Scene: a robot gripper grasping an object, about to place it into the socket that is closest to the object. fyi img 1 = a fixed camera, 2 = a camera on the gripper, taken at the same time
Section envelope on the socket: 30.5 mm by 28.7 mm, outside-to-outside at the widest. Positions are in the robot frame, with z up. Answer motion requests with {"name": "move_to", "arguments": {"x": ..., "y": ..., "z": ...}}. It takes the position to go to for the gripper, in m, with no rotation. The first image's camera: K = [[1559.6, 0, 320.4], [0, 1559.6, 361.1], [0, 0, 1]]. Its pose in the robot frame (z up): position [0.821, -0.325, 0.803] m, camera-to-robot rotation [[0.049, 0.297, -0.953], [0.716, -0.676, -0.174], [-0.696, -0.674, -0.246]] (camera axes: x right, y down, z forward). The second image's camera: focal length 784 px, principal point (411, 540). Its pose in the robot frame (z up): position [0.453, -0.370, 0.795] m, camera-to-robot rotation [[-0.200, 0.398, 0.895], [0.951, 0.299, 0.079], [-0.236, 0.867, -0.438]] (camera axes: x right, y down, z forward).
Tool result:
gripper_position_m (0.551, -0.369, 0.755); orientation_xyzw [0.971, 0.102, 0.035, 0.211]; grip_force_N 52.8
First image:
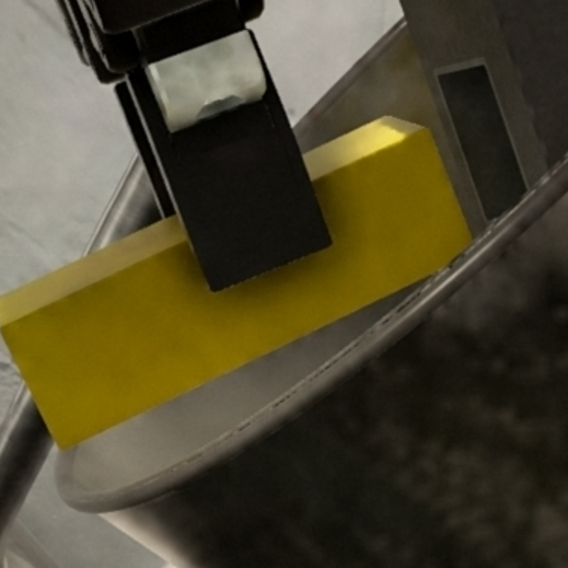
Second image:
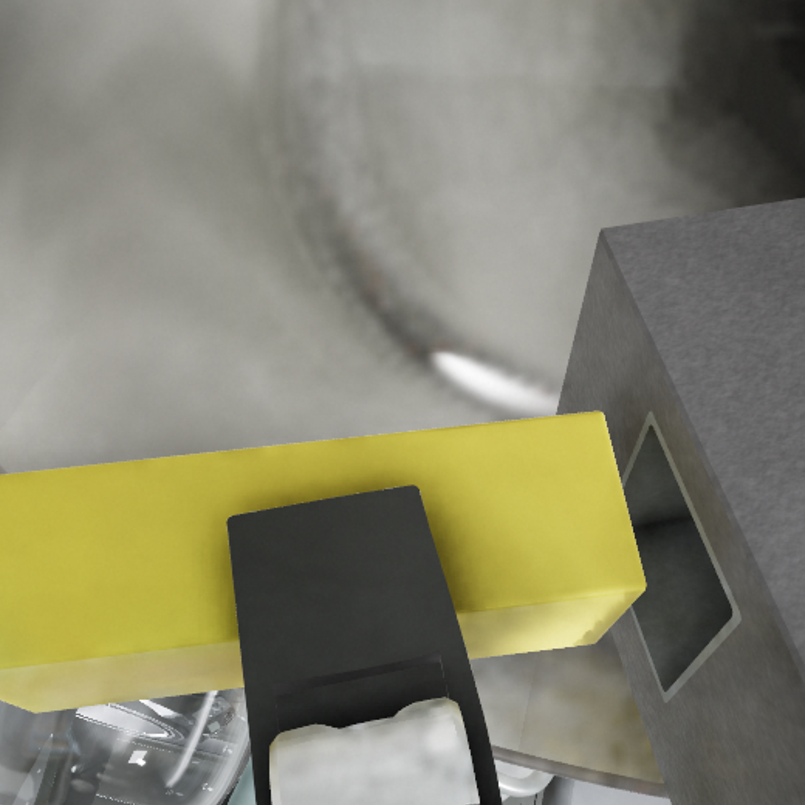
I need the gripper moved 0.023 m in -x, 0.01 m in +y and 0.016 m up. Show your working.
Now at (0.551, -0.369, 0.755)
Move by (-0.023, 0.010, 0.016)
x: 0.551 - 0.023 = 0.528
y: -0.369 + 0.010 = -0.359
z: 0.755 + 0.016 = 0.771
Answer: {"name": "move_to", "arguments": {"x": 0.528, "y": -0.359, "z": 0.771}}
